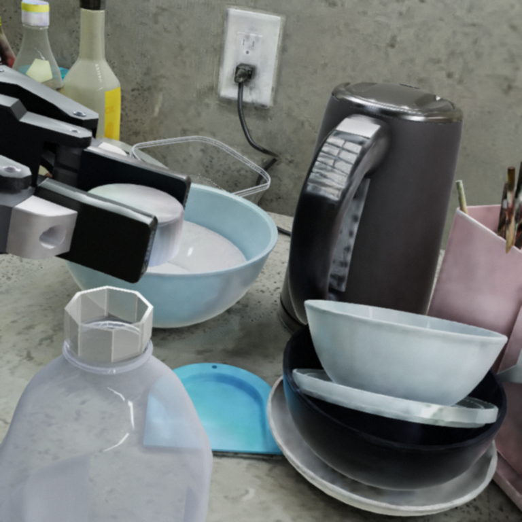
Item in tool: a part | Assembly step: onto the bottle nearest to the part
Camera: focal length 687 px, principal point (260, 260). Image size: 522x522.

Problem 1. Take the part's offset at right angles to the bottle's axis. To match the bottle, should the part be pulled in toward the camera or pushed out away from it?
Pulled in
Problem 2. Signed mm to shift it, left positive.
5 mm
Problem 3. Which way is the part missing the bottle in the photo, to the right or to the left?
It's missing it to the right.
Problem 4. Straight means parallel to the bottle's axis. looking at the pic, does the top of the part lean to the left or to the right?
right
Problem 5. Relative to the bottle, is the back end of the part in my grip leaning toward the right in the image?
Yes
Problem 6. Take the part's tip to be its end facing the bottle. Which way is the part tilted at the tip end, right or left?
Left
